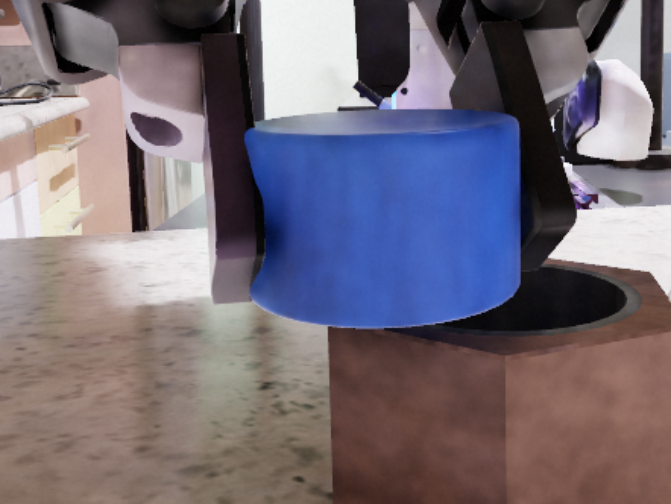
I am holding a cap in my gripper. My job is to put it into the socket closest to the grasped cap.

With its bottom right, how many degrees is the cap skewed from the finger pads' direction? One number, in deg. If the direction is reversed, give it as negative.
0
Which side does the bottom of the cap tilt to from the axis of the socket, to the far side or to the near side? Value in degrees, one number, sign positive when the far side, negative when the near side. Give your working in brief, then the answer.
If it were straight, the cap would be seen about 75° from end-on
It's seen about 74° from end-on
Its back end leans 75 - 74 = 1° to the near side, so its bottom points to the far side
Answer: +1
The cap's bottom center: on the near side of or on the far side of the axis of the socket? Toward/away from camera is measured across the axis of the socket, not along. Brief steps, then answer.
Bottom at [384, 287], socket at [502, 293]
Gap along the axis ≈ 7.4 mm
Pushed straight in, it lands at [385, 333]
Its miss has a component of 40.0 px to the near side
Scale that way ≈ 1.76 px/mm
Offset = 40.0 / 1.76 = 22.7 mm
Answer: Near side
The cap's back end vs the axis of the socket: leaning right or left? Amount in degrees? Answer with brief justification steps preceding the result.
Bottom at [384, 287]
20 mm back along its center line: [379, 160]
If it were straight, that would be at [380, 159]
The difference has a component of 1.1 px left
At about 6.52 px/mm, that's 1.1 / 6.52 = 0.2 mm
Its back end leans asin(0.2 / 20) = 1° that way, so its bottom points right
Answer: Left, 1°
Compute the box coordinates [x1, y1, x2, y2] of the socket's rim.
[383, 264, 627, 330]
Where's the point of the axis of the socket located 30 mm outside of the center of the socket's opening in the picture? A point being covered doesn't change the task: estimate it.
[501, 127]
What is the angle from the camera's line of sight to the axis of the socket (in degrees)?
74°
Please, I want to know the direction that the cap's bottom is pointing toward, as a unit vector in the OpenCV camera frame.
[0.03, 0.99, 0.12]
